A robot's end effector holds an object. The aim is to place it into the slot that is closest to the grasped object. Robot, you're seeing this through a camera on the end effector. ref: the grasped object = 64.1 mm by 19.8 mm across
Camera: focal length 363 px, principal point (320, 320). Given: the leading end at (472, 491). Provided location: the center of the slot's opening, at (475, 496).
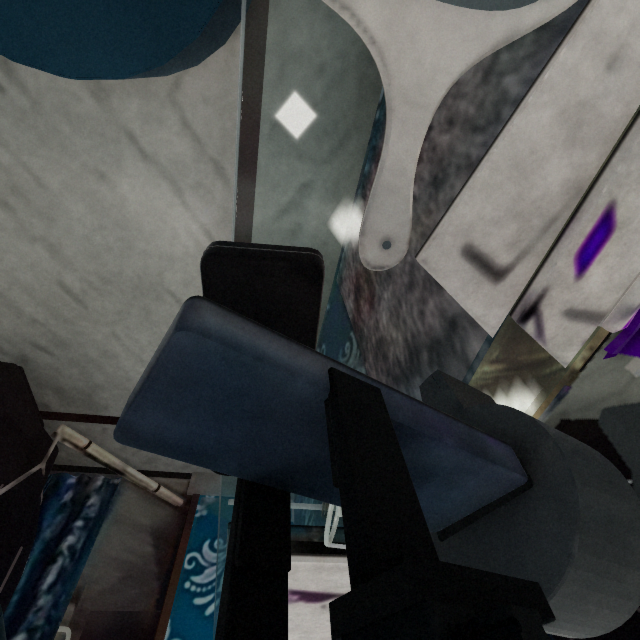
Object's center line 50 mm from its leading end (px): (404, 465)
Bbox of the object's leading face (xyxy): [426, 445, 530, 533]
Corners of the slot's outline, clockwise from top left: (428, 505), (514, 447), (535, 485), (439, 543)
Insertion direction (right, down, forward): [0.84, 0.42, 0.34]
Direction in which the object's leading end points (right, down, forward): [0.81, 0.43, 0.39]
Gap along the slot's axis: 5 mm
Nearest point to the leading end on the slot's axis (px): (469, 494)
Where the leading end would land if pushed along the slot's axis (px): (478, 493)
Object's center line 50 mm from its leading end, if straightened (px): (400, 464)
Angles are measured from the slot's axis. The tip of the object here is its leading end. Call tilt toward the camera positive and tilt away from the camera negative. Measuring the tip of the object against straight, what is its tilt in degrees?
-3.6°
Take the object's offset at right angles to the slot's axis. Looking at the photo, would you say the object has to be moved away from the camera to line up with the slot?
Yes
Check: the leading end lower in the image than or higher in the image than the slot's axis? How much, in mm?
Higher, 2 mm
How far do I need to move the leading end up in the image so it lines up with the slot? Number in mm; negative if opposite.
-2
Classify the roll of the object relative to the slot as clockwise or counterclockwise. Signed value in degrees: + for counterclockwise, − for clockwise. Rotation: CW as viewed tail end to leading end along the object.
-0.9
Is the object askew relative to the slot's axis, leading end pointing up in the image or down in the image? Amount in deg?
0.0°
